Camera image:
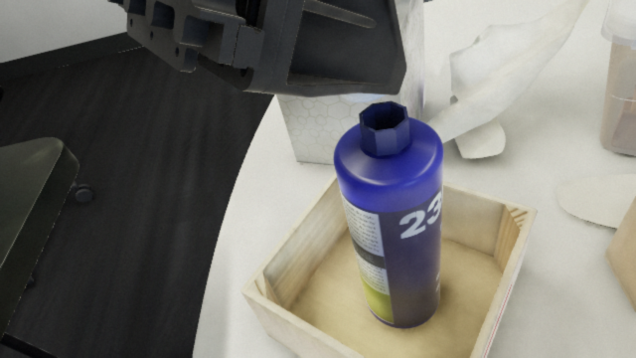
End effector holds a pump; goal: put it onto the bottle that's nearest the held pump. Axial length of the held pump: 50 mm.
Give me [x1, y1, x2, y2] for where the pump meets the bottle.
[310, 40, 430, 160]
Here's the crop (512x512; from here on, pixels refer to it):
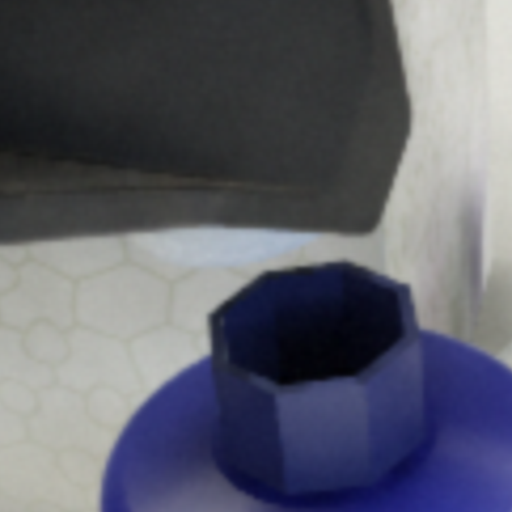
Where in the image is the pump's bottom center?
(252, 177)
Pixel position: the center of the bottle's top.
(311, 325)
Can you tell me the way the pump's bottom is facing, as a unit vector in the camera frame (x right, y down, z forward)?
[0.34, 0.62, 0.70]
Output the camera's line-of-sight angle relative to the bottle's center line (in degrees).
53°
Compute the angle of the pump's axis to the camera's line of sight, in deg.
55°
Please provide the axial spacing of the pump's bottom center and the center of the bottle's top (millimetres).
9.3 mm
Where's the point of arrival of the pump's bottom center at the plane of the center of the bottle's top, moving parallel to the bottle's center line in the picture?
(260, 252)
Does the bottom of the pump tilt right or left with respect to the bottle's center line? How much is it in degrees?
Right, 9°
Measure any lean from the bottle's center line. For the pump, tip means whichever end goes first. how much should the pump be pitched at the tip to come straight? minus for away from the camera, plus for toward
+4°
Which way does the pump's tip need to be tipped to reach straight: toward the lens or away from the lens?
Toward the lens, by 4°.
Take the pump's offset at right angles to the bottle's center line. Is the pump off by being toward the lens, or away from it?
Away from the lens, 13.7 mm.
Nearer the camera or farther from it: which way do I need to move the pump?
Nearer the camera.
